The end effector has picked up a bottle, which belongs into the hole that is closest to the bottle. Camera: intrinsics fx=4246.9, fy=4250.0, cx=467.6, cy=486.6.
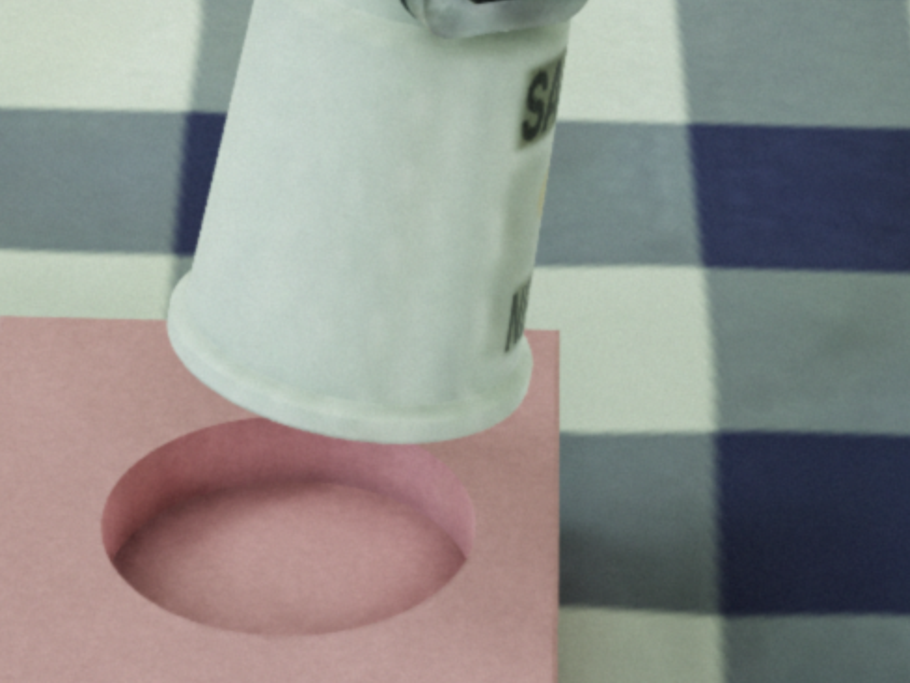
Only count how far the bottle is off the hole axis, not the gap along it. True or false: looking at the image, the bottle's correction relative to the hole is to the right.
False
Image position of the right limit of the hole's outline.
(475, 521)
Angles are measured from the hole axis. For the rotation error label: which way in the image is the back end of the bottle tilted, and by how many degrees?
Right, 9.7°
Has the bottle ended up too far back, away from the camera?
Yes
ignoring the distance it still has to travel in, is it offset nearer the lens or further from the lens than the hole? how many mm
further from the lens, 2.3 mm
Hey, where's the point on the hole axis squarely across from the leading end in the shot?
(287, 364)
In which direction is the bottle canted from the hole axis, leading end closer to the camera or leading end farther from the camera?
Closer
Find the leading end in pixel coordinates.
(347, 354)
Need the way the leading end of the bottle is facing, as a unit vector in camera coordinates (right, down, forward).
[-0.18, 0.86, 0.48]
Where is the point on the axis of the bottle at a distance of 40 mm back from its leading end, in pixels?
(404, 60)
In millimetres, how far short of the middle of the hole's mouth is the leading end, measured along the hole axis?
23.9 mm
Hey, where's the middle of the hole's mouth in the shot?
(288, 522)
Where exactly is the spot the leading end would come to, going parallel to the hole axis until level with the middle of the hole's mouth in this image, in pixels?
(347, 511)
